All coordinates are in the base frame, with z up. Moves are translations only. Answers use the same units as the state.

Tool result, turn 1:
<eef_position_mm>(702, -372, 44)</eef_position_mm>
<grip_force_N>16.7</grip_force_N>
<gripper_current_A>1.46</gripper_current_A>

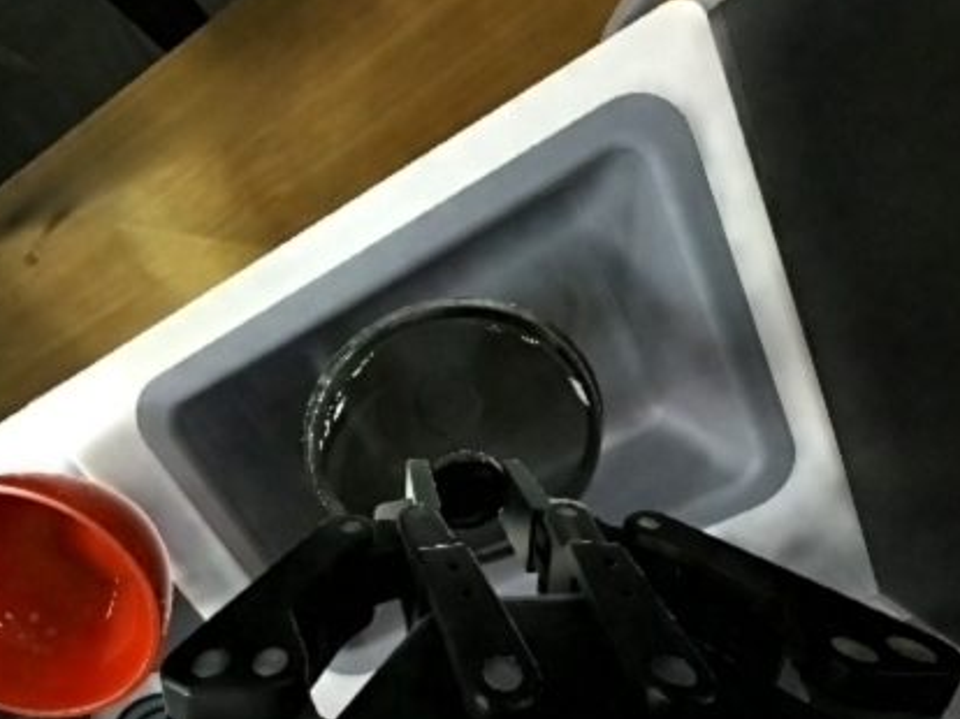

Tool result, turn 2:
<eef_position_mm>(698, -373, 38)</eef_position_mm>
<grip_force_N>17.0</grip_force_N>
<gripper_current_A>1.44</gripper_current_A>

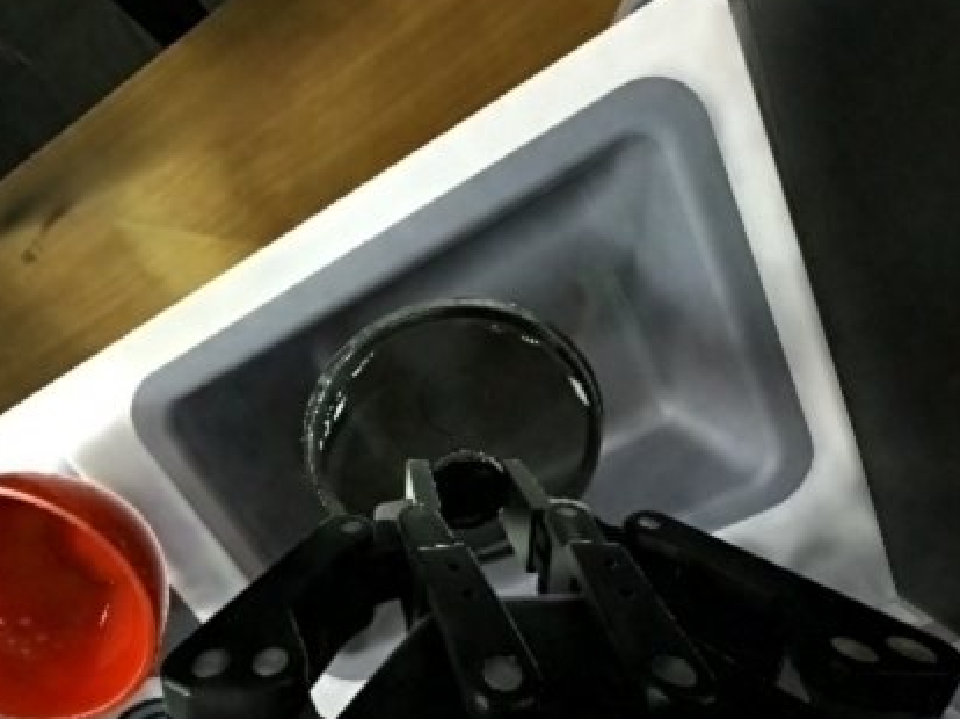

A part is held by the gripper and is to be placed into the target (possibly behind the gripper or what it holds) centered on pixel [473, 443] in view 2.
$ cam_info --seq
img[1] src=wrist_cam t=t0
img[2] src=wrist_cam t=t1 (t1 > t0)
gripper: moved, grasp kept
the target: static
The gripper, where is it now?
(698, -373, 38)
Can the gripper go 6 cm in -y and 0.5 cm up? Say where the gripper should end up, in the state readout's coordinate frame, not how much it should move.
(698, -433, 43)
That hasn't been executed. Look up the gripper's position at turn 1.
(702, -372, 44)
